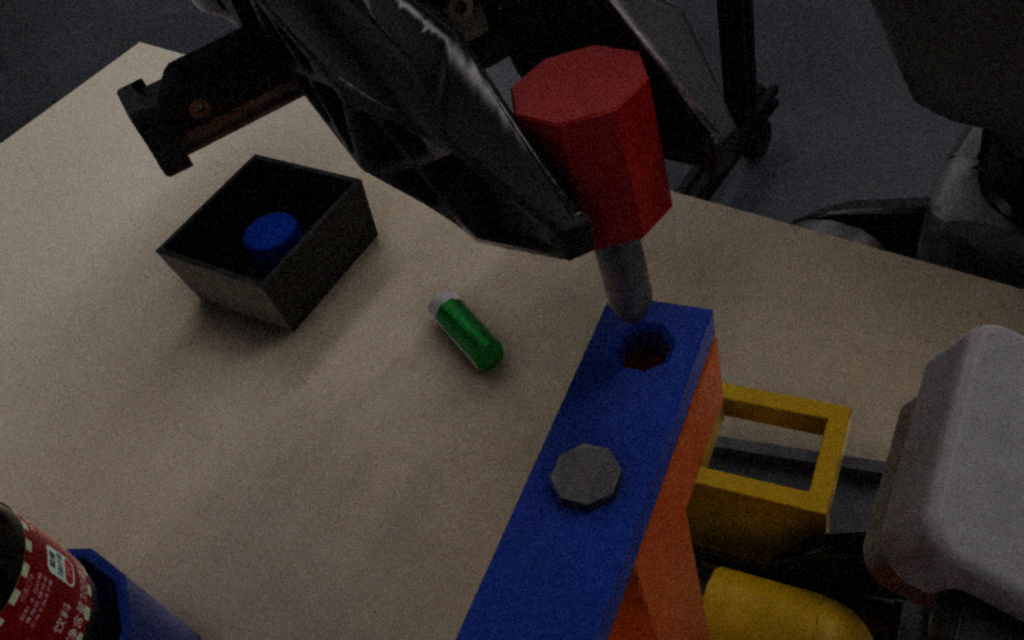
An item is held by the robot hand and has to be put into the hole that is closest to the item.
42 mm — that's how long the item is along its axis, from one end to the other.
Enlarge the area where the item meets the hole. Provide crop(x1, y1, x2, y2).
crop(480, 130, 780, 430)
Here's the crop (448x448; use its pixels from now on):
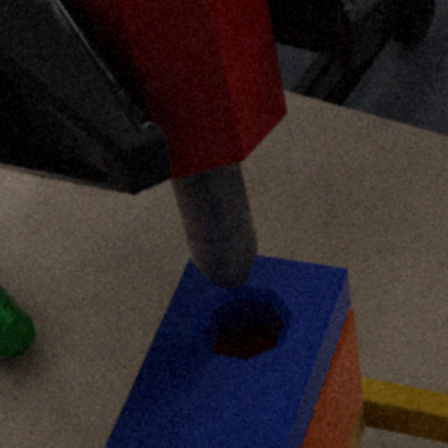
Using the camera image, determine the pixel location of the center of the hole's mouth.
[242, 322]
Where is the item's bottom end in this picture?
[230, 276]
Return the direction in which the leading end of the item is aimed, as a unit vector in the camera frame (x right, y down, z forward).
[0.26, 0.69, 0.67]
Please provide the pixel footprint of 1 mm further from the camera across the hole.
7.0
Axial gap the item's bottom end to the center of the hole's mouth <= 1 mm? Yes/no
No
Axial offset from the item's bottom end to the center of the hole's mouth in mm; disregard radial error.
8 mm
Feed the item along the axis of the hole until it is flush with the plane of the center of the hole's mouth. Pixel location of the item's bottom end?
[240, 322]
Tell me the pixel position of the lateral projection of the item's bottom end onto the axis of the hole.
[232, 276]
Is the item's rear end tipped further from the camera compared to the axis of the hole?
Yes
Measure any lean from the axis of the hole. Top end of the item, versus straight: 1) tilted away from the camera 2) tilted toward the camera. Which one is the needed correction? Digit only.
2
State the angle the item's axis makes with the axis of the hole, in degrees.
4 degrees
